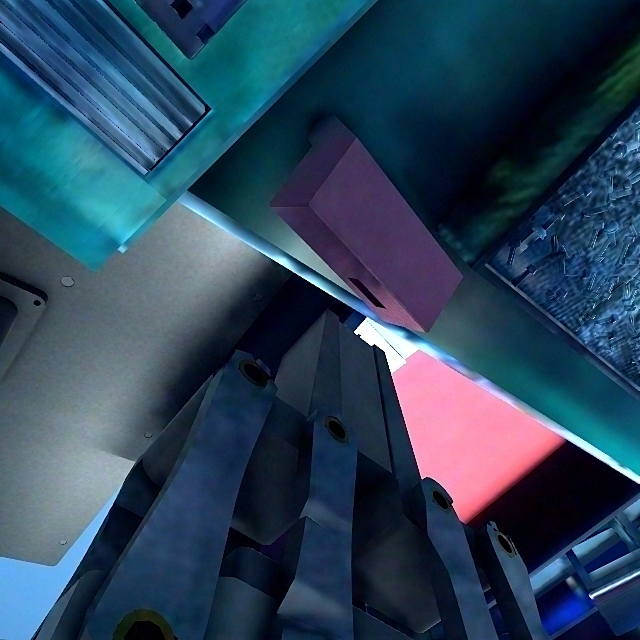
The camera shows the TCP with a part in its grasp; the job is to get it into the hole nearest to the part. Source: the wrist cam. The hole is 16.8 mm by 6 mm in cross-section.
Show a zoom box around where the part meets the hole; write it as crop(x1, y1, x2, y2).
crop(330, 250, 430, 350)
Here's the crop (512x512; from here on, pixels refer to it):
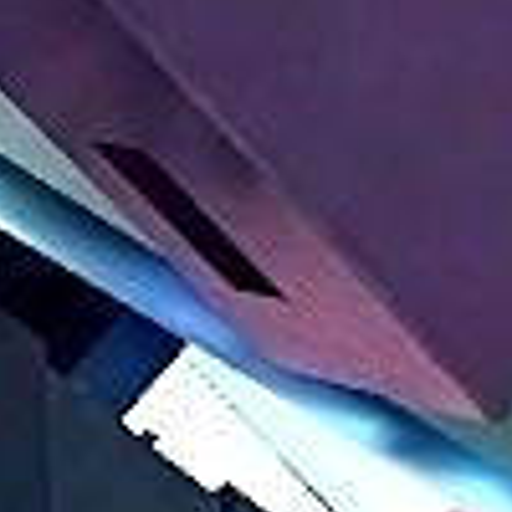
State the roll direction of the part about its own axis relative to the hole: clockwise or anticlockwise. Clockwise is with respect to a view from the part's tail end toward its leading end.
Anticlockwise
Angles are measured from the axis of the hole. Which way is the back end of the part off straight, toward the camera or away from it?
Away from the camera, by 4°.
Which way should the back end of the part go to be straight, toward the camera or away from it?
Toward the camera, by 4°.
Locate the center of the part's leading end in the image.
[84, 384]
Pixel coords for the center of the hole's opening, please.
[190, 221]
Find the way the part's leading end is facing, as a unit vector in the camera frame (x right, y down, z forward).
[0.57, -0.81, 0.13]
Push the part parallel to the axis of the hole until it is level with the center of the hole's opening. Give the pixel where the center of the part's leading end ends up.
[191, 224]
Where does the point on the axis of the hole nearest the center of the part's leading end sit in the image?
[83, 382]
